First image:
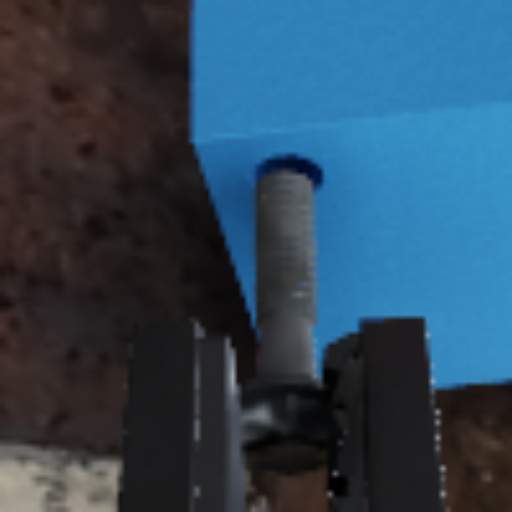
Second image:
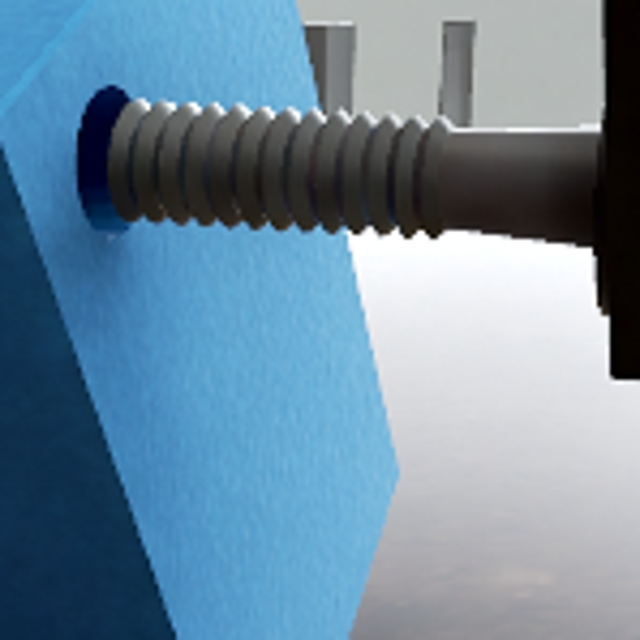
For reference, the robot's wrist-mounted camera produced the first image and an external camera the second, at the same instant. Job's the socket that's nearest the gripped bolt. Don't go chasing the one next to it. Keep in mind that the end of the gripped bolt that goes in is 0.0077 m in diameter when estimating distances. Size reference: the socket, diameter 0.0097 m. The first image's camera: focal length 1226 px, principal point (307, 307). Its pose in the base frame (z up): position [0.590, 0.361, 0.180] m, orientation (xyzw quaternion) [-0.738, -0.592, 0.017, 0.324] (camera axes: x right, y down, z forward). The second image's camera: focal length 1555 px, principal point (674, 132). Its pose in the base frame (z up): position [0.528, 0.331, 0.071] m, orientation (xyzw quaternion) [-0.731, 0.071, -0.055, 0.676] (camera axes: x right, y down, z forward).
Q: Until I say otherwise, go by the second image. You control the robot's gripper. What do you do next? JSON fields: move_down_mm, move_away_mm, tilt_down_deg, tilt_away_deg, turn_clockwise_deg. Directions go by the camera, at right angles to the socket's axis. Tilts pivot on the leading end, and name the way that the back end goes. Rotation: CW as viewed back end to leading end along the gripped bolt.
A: {"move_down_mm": 0.1, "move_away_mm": 0.6, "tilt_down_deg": -4, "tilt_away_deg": 0, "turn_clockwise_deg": 0}
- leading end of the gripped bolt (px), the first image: (283, 188)
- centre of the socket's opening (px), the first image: (287, 178)
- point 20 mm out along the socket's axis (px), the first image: (293, 309)
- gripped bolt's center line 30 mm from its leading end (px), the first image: (287, 402)
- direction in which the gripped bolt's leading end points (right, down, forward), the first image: [-0.02, -0.88, 0.47]
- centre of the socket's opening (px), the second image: (112, 162)
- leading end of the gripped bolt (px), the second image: (136, 160)
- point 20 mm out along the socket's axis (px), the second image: (424, 160)
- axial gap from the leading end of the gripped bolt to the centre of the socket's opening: 2 mm
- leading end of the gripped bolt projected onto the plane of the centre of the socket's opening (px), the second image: (108, 161)
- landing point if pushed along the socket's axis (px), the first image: (283, 177)
